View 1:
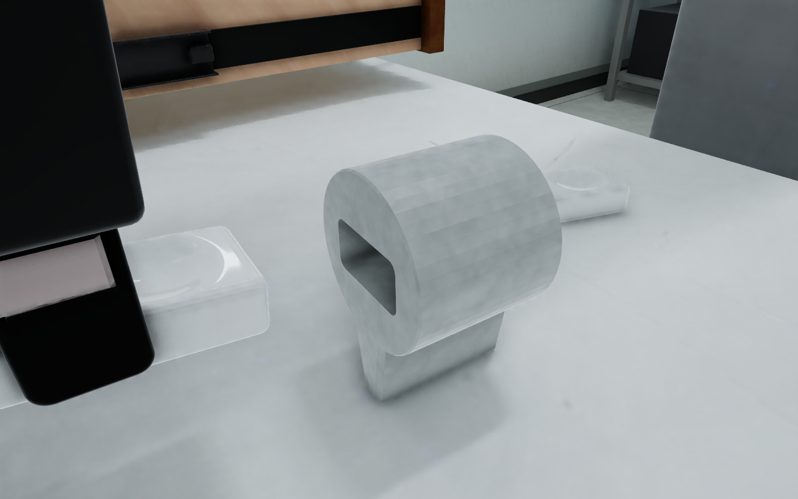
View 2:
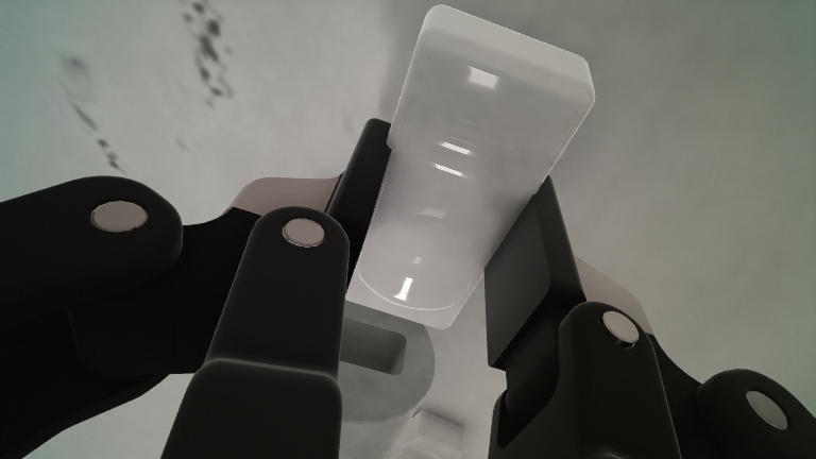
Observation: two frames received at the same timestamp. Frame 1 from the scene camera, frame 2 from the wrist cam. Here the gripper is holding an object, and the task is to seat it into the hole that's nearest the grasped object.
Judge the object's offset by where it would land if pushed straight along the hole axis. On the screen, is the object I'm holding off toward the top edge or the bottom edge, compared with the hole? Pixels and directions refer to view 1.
top
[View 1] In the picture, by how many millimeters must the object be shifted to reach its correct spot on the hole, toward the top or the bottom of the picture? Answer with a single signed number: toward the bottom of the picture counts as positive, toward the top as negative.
+6.9 mm
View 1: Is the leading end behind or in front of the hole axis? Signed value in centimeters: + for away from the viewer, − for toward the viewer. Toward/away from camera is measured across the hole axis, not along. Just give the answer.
0.01
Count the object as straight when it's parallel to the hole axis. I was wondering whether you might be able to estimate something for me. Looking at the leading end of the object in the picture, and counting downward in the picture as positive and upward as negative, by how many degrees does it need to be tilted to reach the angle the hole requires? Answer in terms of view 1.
-5°
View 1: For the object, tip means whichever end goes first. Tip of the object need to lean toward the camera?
Yes
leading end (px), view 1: (249, 275)
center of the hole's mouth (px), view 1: (365, 265)
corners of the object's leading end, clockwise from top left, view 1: (228, 222), (272, 280), (272, 333), (231, 270)
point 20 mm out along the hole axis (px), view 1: (296, 288)
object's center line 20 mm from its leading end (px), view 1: (162, 294)
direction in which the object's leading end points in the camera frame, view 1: [0.83, -0.20, 0.52]
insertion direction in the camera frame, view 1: [0.85, -0.29, 0.45]
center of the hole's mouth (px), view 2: (358, 342)
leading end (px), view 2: (397, 296)
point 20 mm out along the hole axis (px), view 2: (375, 301)
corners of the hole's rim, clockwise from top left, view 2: (317, 309), (407, 335), (402, 377), (303, 350)
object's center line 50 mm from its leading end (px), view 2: (467, 145)
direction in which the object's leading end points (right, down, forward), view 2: [-0.28, 0.68, 0.68]
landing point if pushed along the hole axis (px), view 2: (368, 360)
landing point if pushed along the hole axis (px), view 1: (357, 240)
